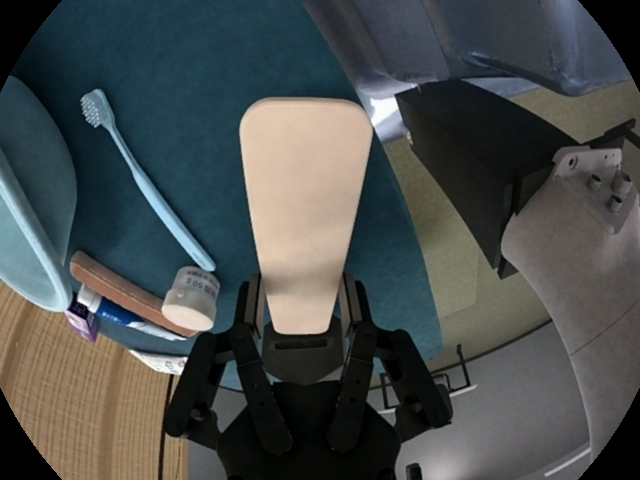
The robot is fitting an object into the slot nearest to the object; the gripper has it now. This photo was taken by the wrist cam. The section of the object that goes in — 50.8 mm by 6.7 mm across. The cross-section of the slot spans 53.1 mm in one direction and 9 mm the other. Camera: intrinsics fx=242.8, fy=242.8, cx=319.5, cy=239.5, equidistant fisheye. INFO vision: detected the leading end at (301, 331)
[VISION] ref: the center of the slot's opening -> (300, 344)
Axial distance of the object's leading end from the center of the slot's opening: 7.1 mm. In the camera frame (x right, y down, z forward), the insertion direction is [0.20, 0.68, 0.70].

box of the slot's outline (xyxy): [274, 338, 327, 350]
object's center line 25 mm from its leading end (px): (301, 321)
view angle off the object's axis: 21.4°
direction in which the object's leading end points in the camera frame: [-0.07, 0.68, 0.73]
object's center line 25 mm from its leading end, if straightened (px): (293, 321)
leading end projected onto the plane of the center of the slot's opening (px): (303, 334)
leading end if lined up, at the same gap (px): (298, 342)

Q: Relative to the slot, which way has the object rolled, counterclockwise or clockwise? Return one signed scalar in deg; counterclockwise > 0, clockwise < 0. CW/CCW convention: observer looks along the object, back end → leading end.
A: 2.3

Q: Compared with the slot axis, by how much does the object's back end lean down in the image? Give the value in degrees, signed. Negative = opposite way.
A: 1.0

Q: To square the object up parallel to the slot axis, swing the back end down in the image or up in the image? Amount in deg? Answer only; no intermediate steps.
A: up, 1.0°

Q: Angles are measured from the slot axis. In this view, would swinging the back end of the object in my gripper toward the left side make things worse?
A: No

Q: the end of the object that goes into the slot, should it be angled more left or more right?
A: right

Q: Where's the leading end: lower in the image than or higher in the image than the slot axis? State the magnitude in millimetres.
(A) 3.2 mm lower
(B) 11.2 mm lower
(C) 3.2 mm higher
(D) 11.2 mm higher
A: D
